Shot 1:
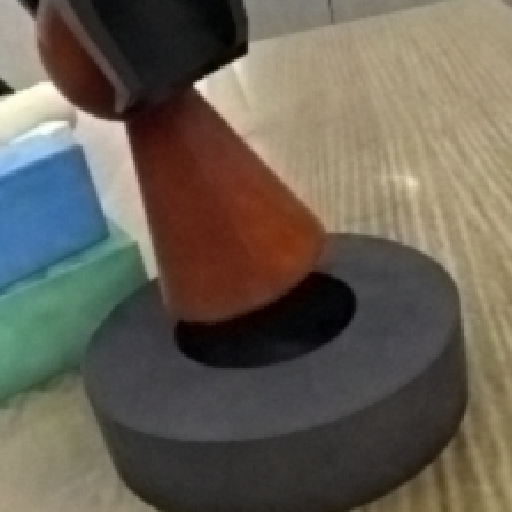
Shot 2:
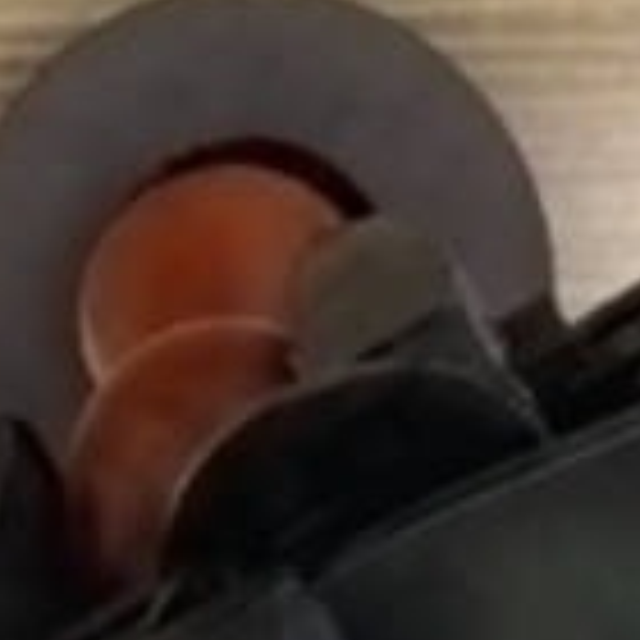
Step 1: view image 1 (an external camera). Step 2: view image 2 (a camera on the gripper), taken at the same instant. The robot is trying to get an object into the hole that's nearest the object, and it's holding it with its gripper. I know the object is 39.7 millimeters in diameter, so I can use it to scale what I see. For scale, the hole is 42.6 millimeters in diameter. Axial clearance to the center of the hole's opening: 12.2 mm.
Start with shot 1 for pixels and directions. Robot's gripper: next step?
Tilt the object's rear end 13 degrees right and 3 degrees away from the camera, pivoting on its leading end. Shift the object 1.6 mm right and 1.2 mm toward the camera. Then slide it straight in.
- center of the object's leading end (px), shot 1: [245, 267]
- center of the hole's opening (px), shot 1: [264, 314]
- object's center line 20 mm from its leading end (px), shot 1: [206, 194]
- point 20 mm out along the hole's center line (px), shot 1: [245, 237]
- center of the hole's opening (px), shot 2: [245, 289]
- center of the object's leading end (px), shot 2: [230, 311]
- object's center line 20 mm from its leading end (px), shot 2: [229, 362]
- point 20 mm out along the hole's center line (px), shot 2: [231, 302]
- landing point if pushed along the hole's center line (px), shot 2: [239, 303]
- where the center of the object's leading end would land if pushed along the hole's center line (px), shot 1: [256, 313]
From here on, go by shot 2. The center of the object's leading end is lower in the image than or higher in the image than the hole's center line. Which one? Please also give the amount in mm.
1.8 mm lower
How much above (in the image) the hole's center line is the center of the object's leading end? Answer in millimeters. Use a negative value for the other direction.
-1.8
